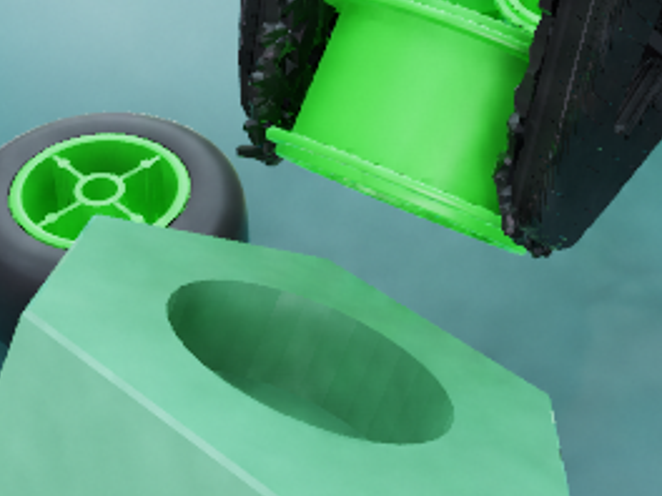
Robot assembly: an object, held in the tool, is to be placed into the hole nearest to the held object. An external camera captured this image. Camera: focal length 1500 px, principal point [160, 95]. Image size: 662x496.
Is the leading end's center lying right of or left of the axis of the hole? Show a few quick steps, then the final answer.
Leading end at [397, 204], hole at [310, 355]
Gap along the axis ≈ 19.9 mm
Pushed straight in, it lands at [334, 351]
Its miss has a component of 20.9 px right
Scale that way ≈ 8.56 px/mm
Offset = 20.9 / 8.56 = 2.4 mm
Final answer: right

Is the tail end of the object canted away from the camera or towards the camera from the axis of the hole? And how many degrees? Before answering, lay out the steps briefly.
If it were straight, the object would be seen about 74° from end-on
It's seen about 92° from end-on
Its tail end leans 92 - 74 = 18° away from the camera, so its leading end points towards the camera
Final answer: 18 degrees away

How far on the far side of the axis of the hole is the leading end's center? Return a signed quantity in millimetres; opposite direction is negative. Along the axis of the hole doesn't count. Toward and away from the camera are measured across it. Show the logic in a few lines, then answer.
Leading end at [397, 204], hole at [310, 355]
Gap along the axis ≈ 19.9 mm
Pushed straight in, it lands at [334, 351]
Its miss has a component of 14.0 px away from the camera
Scale that way ≈ 3.15 px/mm
Offset = 14.0 / 3.15 = 4.4 mm
Final answer: +4.4

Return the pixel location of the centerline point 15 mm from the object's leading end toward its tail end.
[445, 85]

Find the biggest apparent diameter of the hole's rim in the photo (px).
310

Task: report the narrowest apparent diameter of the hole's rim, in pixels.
117

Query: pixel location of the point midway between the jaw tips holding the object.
[393, 192]

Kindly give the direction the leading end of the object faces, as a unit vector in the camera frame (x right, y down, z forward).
[-0.38, 0.92, -0.04]
